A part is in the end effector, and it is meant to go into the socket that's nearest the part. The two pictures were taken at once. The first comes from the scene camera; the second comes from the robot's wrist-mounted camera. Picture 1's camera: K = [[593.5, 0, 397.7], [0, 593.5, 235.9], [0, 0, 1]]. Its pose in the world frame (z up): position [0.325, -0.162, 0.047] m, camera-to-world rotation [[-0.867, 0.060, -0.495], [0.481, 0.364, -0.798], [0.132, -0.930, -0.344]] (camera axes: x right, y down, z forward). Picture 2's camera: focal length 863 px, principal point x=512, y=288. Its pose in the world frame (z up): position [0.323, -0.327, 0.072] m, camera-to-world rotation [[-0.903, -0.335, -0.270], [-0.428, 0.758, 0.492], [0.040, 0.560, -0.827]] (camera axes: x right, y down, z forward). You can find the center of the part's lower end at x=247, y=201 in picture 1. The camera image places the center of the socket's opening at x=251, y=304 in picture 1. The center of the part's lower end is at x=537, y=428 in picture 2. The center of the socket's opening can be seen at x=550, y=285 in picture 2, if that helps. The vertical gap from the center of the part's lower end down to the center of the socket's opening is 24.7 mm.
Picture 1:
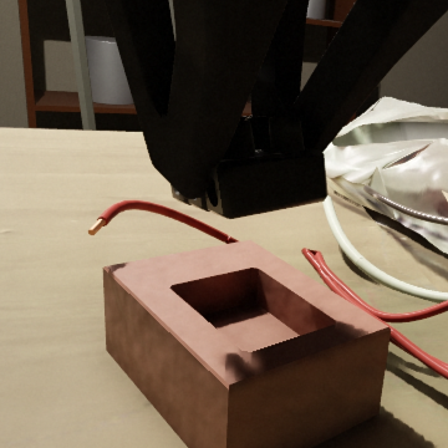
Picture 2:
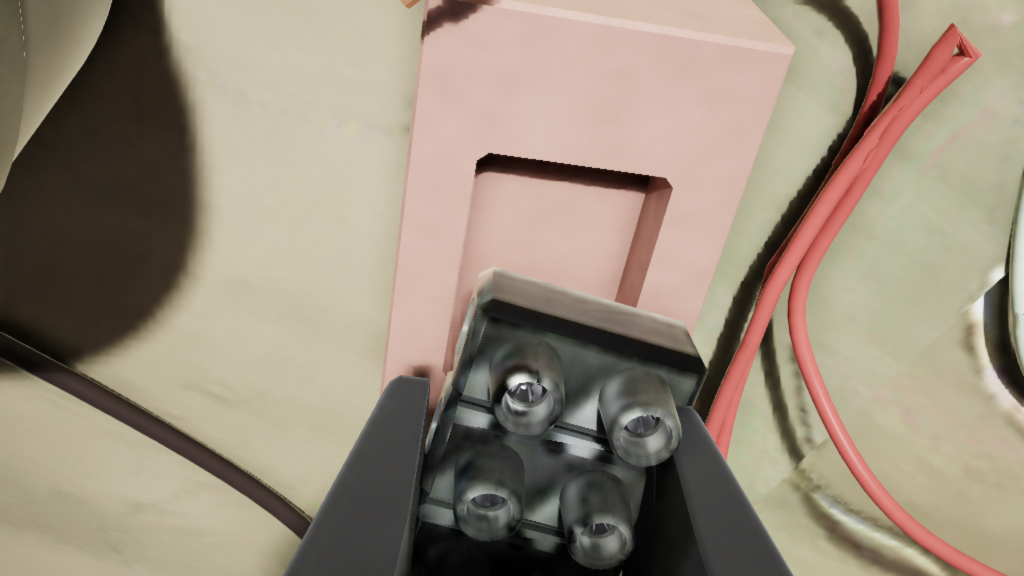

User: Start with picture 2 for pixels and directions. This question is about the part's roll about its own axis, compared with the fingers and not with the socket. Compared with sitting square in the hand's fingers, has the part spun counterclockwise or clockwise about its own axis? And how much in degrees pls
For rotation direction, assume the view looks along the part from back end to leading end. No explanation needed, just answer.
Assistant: 10 degrees clockwise
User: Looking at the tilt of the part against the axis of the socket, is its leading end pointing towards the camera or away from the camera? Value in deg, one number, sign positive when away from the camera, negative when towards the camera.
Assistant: 13
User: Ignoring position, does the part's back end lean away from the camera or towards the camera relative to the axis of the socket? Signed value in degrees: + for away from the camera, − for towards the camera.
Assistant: -13
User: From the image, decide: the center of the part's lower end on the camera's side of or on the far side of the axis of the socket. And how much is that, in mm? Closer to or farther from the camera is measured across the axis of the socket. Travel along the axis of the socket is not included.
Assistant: 0.3 mm to the far side
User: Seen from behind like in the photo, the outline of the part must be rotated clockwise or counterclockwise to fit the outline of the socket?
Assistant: counterclockwise
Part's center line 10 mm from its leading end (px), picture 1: x=241, y=152
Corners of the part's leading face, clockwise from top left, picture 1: x=171, y=201, x=263, y=186, x=331, y=201, x=226, y=221
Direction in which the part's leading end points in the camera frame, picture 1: [0.07, 0.97, 0.24]
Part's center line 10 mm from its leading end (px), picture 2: x=542, y=484
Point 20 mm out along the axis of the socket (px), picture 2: x=564, y=391
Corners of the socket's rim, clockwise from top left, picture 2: x=478, y=151, x=675, y=179, x=609, y=395, x=441, y=377
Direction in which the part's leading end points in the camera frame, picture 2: [-0.01, -0.36, 0.93]
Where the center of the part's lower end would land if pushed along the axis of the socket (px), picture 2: x=525, y=290
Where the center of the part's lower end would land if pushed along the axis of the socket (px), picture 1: x=242, y=309
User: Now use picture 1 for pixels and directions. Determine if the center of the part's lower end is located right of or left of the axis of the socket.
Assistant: Left
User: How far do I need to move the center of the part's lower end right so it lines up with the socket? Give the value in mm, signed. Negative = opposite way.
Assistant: 1.8
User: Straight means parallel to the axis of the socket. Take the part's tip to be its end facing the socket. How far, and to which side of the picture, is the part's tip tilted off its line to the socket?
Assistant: 10° to the right
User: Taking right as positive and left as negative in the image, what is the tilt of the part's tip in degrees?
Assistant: 10°
